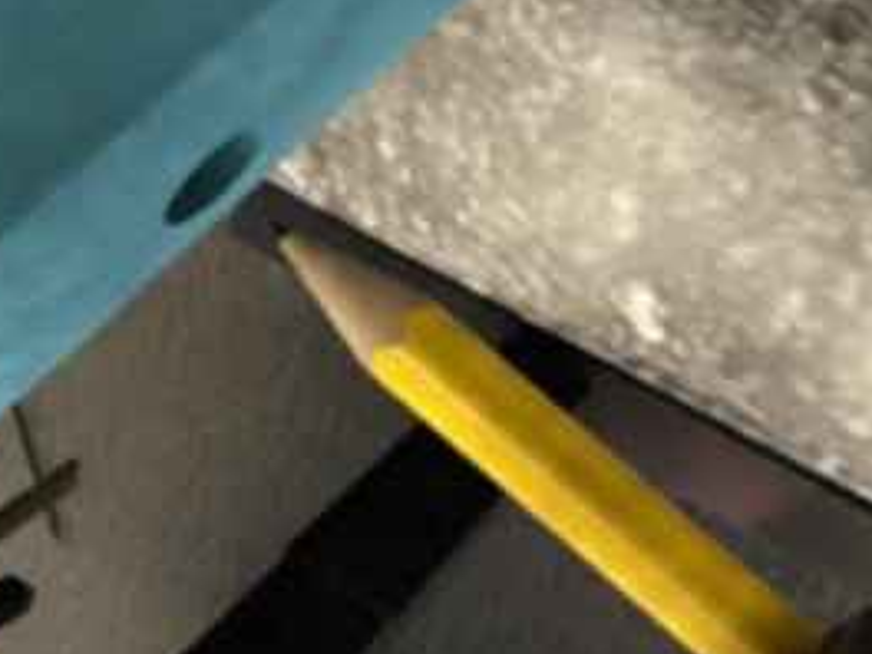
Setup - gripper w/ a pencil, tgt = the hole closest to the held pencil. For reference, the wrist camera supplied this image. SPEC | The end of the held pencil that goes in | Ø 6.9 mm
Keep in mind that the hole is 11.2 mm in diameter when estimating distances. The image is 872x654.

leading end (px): [265, 218]
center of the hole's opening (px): [216, 175]
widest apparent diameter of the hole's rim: 140 px
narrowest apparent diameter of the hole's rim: 38 px
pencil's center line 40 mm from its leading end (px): [650, 549]
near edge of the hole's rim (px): [202, 161]
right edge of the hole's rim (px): [266, 126]
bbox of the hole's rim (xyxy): [163, 124, 267, 225]
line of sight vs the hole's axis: 74.3 deg
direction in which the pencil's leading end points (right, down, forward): [-0.76, -0.65, 0.08]
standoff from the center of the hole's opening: 5 mm
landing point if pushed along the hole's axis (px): [225, 179]
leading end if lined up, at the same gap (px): [256, 216]

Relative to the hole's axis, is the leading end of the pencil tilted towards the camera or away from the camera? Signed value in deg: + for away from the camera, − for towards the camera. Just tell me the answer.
-7.2

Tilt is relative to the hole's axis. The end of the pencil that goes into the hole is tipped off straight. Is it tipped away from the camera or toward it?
toward

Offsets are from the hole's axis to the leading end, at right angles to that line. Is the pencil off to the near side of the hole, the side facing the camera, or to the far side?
far
